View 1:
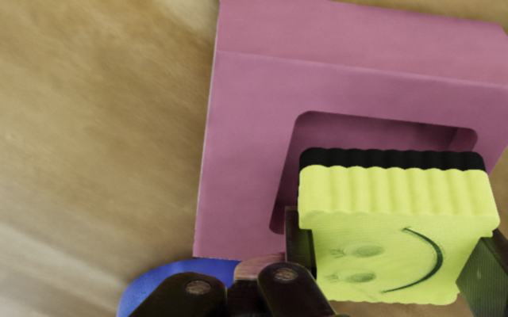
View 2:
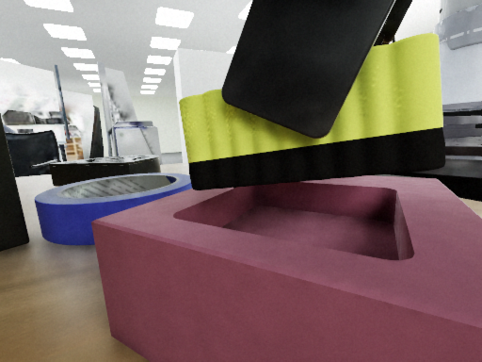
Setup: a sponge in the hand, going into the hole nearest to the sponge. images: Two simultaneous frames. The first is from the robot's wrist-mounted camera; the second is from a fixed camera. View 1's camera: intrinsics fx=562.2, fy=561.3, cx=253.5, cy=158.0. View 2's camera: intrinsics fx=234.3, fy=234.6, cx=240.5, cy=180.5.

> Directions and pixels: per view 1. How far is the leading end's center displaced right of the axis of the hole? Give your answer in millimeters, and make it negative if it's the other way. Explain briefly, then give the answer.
Leading end at [378, 202], hole at [365, 186]
Gap along the axis ≈ 10.1 mm
Pushed straight in, it lands at [373, 179]
Its miss has a component of 8.8 px right
Scale that way ≈ 3.15 px/mm
Offset = 8.8 / 3.15 = 2.8 mm
Answer: 2.8

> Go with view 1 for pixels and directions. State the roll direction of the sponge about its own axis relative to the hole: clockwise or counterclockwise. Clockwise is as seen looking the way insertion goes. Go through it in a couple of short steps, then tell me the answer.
Across its leading end, its midline runs from [296, 199] to [462, 204]
Matched to the hole, that would run from [297, 192] to [457, 212]
So it's rolled about 9° counterclockwise
Answer: counterclockwise

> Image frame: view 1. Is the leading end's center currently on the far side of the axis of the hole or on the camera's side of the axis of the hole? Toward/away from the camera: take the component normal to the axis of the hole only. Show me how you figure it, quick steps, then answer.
View 1: leading end at [378, 202], hole at [365, 186]
View 2: leading end at [306, 170], hole at [296, 200]
Let g be the gap along the axis, d the offset away from view 1's camera, and s the offset to the right in view 1
s ≈ 2.8 mm
In view 1 it looks 5.6 mm out along the axis: 0.73 g + 0.68 d - 0.01 s = 5.6
In view 2 it looks 2.9 mm across the axis (right is positive): -0.99 d + 0.14 s = 2.9
Solving: g = 10.1 mm, d = -2.5 mm
Answer: camera's side

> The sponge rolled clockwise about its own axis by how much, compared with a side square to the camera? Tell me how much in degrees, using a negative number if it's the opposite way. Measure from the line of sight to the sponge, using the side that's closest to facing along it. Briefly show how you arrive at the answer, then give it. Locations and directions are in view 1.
Across its leading end, its midline runs from [296, 199] to [462, 204]
Square to the camera, that would run from [297, 209] to [464, 194]
So it's rolled about 12° clockwise
Answer: 12

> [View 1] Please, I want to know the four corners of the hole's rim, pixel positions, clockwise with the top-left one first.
[298, 108], [483, 129], [419, 246], [266, 233]

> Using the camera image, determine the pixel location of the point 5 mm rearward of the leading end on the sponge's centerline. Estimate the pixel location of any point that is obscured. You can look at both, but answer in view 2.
[304, 153]

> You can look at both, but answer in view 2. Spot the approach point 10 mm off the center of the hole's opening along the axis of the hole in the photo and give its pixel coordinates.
[296, 169]

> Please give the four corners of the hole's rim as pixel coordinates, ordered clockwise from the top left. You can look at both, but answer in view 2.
[165, 216], [255, 179], [396, 188], [418, 266]

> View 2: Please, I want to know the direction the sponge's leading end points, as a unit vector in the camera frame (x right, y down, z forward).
[0.14, 0.99, 0.10]

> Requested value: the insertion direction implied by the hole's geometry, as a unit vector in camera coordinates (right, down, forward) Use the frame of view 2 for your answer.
[0.04, 0.98, 0.20]

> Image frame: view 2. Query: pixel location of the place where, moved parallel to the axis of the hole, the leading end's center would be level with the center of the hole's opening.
[305, 203]
